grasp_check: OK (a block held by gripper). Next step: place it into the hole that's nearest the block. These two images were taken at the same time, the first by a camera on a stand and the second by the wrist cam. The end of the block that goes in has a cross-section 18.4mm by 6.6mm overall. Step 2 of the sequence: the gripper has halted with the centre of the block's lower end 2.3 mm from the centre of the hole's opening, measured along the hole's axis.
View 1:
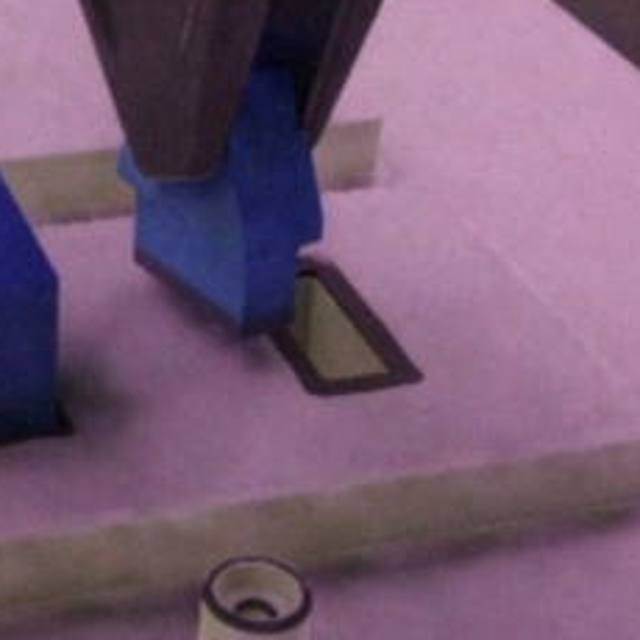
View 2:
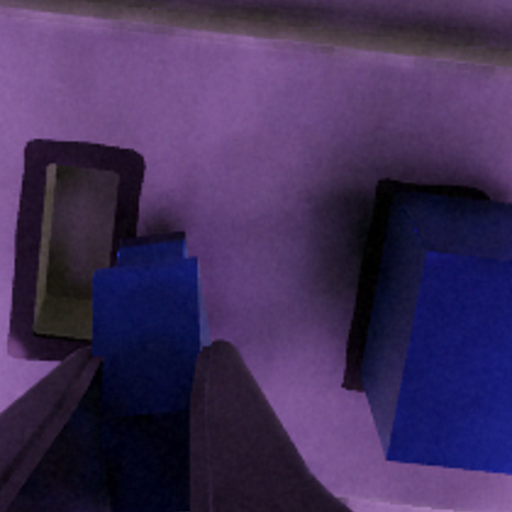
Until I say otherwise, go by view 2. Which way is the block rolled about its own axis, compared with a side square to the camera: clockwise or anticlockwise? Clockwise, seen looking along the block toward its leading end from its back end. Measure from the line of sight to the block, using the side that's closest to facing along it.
anticlockwise

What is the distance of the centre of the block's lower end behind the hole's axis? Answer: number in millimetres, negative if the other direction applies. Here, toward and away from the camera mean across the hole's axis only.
+3.9

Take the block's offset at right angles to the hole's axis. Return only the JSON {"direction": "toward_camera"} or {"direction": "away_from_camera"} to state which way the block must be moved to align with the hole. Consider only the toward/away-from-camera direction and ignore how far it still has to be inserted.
{"direction": "toward_camera"}

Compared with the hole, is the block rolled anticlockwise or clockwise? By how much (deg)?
anticlockwise, 15.6°

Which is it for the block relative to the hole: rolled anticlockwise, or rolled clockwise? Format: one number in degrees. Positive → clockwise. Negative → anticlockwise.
-15.6

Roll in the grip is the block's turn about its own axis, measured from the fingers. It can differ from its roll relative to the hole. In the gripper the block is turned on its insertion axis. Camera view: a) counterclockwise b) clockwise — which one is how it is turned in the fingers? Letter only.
a

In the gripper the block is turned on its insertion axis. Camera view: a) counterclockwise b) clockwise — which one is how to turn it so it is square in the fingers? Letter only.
b

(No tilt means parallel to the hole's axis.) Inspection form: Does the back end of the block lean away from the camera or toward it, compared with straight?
The back end leans 2.3° away from the camera.

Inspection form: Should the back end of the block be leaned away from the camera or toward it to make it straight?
The back end should be leaned 2.3° toward the camera.
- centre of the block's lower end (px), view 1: (211, 291)
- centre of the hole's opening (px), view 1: (319, 322)
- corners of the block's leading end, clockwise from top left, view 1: (132, 260), (184, 245), (294, 324), (240, 341)
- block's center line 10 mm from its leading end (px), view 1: (216, 203)
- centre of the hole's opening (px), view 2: (74, 256)
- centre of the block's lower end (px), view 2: (167, 316)
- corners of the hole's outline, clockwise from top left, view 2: (46, 162), (120, 171), (101, 345), (30, 337)
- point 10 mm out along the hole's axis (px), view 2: (63, 296)
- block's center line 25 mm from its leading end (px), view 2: (157, 459)
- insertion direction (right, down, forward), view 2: [0.03, -0.31, 0.95]
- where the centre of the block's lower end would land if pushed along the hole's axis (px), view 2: (167, 307)
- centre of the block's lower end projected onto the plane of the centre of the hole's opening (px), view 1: (209, 311)
